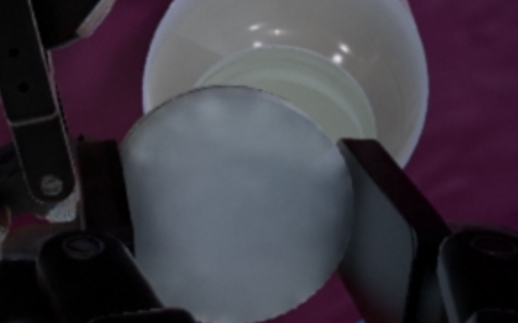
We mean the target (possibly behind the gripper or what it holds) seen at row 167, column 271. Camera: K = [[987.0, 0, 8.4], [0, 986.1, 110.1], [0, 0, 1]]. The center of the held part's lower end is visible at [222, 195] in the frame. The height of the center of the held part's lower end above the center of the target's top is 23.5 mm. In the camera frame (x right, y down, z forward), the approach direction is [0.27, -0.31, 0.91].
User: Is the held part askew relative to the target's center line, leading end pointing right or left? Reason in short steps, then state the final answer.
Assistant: Leading end at [222, 195]
10 mm back along its center line: [230, 213]
If it were straight, that would be at [217, 218]
The difference has a component of 12.5 px right
At about 6.32 px/mm, that's 12.5 / 6.32 = 2.0 mm
Its tail end leans asin(2.0 / 10) = 12° that way, so its leading end points left
So: left

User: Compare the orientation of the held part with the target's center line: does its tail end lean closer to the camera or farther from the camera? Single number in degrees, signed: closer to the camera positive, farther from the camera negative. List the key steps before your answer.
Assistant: Leading end at [222, 195]
10 mm back along its center line: [230, 213]
If it were straight, that would be at [217, 218]
The difference has a component of 6.5 px closer to the camera
At about 5.63 px/mm, that's 6.5 / 5.63 = 1.2 mm
Its tail end leans asin(1.2 / 10) = 7° that way, so its leading end points farther from the camera
So: 7

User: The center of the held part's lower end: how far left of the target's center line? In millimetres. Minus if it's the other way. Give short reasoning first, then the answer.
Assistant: Leading end at [222, 195], target at [271, 167]
Gap along the axis ≈ 23.5 mm
Pushed straight on, it lands at [230, 148]
Its miss has a component of 42.8 px left
Scale that way ≈ 5.34 px/mm
Offset = 42.8 / 5.34 = 8.0 mm
So: 8.0

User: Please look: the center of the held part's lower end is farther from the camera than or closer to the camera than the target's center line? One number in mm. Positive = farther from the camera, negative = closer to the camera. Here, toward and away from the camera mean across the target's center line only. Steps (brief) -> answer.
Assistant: Leading end at [222, 195], target at [271, 167]
Gap along the axis ≈ 23.5 mm
Pushed straight on, it lands at [230, 148]
Its miss has a component of 13.7 px closer to the camera
Scale that way ≈ 4.84 px/mm
Offset = 13.7 / 4.84 = 2.8 mm
So: -2.8

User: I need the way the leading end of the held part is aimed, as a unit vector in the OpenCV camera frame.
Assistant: [0.06, -0.21, 0.97]

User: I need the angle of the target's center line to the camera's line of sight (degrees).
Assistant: 21

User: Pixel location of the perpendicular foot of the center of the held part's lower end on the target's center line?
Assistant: [267, 216]
